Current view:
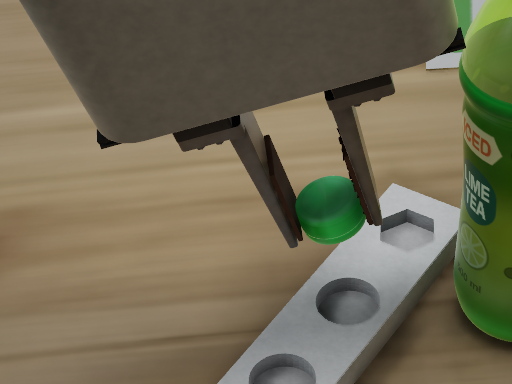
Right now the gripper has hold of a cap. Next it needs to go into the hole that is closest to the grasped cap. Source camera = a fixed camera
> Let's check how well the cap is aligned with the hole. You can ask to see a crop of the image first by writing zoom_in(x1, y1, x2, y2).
zoom_in(220, 180, 410, 370)
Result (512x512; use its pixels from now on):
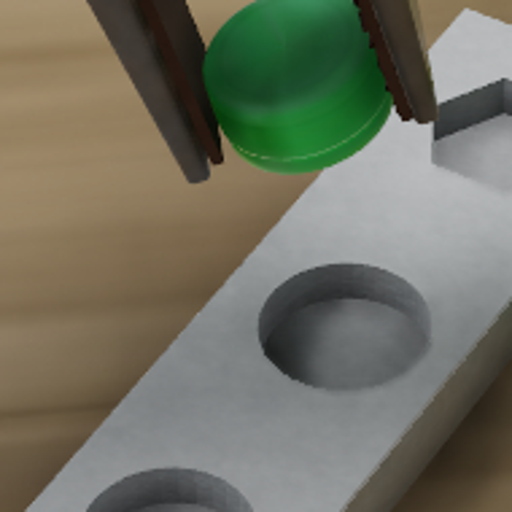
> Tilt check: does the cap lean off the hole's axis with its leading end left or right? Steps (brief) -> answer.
Leading end at [309, 109]
10 mm back along its center line: [293, 68]
If it were straight, that would be at [307, 65]
The difference has a component of 14.2 px left
At about 6.05 px/mm, that's 14.2 / 6.05 = 2.3 mm
Its top leans asin(2.3 / 10) = 13° that way, so its leading end points right
Answer: Right
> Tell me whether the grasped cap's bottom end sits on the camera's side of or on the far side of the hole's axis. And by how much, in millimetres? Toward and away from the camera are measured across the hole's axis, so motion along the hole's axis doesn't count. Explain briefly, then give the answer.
Leading end at [309, 109], hole at [344, 325]
Gap along the axis ≈ 50.7 mm
Pushed straight in, it lands at [320, 317]
Its miss has a component of 9.3 px away from the camera
Scale that way ≈ 4.15 px/mm
Offset = 9.3 / 4.15 = 2.2 mm
Answer: Far side, 2.2 mm
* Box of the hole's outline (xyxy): [257, 263, 431, 390]
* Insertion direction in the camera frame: [0.08, 0.74, 0.67]
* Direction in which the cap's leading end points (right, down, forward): [0.31, 0.69, 0.66]
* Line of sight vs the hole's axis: 43°
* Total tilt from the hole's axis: 14°
